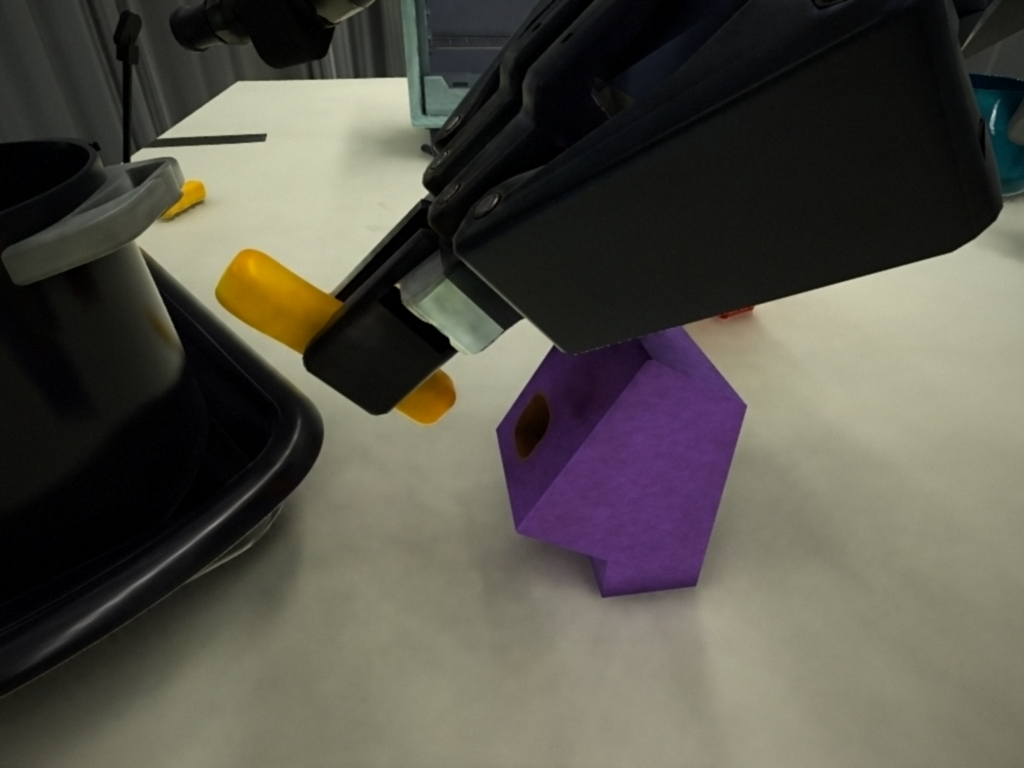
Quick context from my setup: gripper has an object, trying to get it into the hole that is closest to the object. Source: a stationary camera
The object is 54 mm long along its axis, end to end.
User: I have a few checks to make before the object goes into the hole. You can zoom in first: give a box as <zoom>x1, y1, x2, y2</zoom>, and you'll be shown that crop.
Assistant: <zoom>170, 240, 620, 690</zoom>
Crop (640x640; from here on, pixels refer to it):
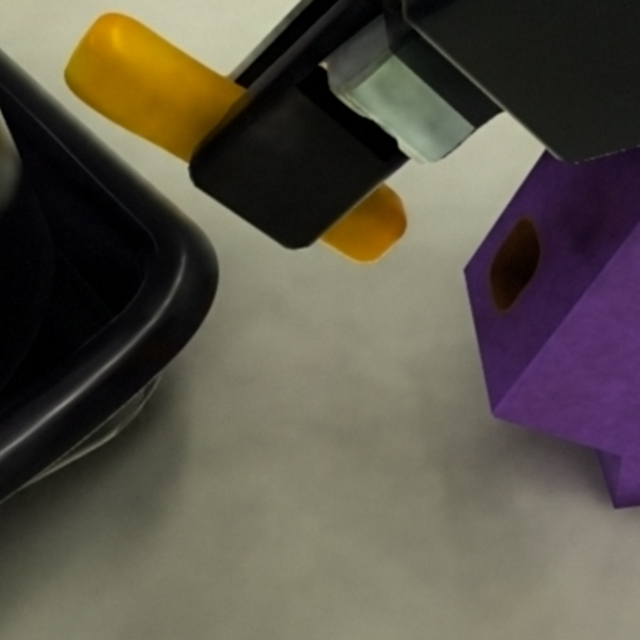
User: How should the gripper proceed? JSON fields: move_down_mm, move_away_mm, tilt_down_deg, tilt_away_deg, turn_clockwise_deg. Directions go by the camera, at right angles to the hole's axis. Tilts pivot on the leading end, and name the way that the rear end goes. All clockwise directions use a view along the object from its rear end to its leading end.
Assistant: {"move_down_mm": -2.9, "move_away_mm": -4.1, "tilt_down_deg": 10, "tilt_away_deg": 7, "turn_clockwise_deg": 0}
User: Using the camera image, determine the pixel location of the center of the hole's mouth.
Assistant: [513, 263]
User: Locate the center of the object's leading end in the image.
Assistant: [392, 235]
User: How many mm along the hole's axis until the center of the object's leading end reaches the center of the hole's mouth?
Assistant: 21 mm
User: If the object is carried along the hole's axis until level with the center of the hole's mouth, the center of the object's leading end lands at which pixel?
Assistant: [498, 275]
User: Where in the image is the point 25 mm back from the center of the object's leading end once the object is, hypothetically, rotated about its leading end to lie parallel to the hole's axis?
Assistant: [246, 180]
